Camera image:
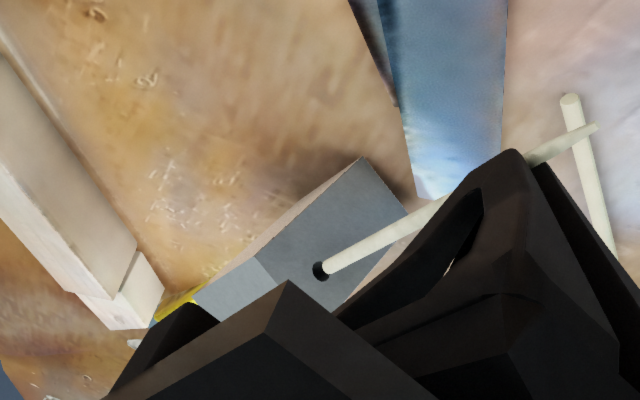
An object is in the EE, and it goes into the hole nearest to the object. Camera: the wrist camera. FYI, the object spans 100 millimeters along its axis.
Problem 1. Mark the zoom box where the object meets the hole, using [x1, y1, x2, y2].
[270, 210, 400, 340]
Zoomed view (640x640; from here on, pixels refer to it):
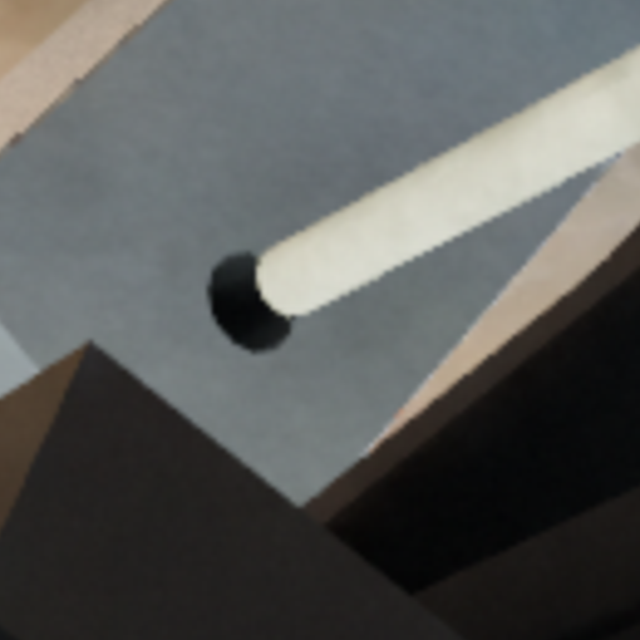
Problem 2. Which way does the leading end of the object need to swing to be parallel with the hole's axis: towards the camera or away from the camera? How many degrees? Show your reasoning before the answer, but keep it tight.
Leading end at [286, 281]
30 mm back along its center line: [575, 127]
If it were straight, that would be at [577, 126]
The difference has a component of 2.1 px towards the camera
At about 11.82 px/mm, that's 2.1 / 11.82 = 0.2 mm
Its rear end leans asin(0.2 / 30) = 0° that way
=> 0°
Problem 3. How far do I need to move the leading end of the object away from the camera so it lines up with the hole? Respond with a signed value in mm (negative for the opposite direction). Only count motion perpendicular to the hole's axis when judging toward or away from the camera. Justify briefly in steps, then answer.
Leading end at [286, 281], hole at [251, 302]
Gap along the axis ≈ 12.8 mm
Pushed straight in, it lands at [179, 338]
Its miss has a component of 79.9 px towards the camera
Scale that way ≈ 11.26 px/mm
Offset = 79.9 / 11.26 = 7.1 mm
=> 7.1
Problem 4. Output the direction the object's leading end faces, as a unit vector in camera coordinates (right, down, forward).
[-0.56, 0.38, 0.74]
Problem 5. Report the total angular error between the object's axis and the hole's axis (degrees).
0°
